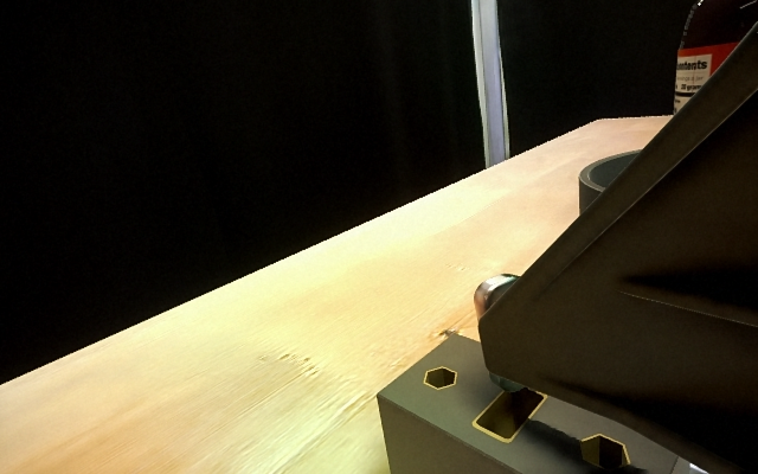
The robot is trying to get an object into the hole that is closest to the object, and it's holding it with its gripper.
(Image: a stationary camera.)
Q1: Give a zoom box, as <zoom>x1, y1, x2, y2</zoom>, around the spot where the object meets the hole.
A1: <zoom>390, 200, 650, 460</zoom>
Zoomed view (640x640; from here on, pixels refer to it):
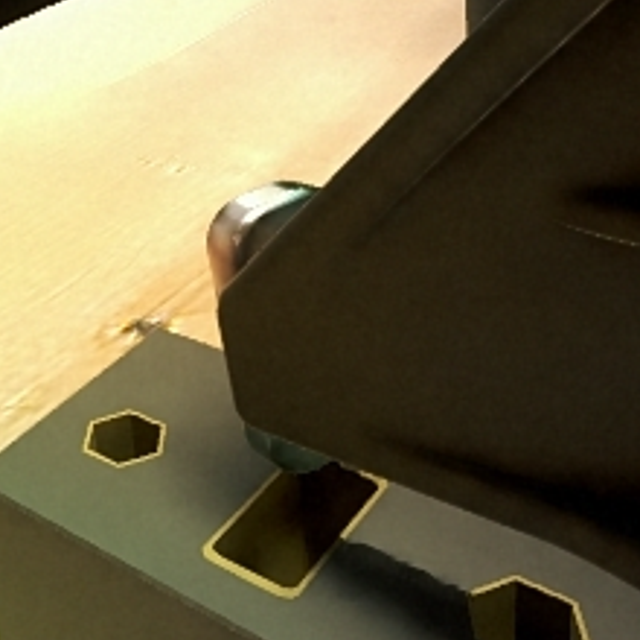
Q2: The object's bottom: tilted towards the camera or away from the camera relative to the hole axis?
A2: Towards
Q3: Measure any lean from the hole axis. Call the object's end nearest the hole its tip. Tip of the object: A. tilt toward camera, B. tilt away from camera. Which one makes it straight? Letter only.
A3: B
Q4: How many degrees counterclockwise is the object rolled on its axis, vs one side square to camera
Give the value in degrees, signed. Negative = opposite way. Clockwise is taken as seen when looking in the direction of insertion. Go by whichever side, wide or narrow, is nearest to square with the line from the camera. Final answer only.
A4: 36
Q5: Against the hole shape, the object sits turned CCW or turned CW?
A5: CW
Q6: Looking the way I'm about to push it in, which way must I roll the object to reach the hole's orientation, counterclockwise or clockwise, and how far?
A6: Counterclockwise, 19°.
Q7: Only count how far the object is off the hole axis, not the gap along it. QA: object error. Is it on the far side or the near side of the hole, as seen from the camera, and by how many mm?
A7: Far side, 5.9 mm
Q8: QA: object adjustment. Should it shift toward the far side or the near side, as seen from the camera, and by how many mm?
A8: Near side, 5.9 mm
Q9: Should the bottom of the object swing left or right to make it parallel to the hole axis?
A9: Left
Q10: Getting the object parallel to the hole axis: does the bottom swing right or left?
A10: Left
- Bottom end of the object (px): x=317, y=452
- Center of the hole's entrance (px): x=297, y=516
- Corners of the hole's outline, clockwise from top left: x=301, y=450, x=382, y=483, x=292, y=593, x=207, y=549
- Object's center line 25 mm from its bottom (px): x=268, y=199
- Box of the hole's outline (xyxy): [207, 450, 382, 593]
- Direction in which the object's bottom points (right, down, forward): [0.24, 0.95, 0.21]
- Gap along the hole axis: 2.1 mm
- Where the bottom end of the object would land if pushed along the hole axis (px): x=318, y=471
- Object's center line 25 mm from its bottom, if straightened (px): x=304, y=206
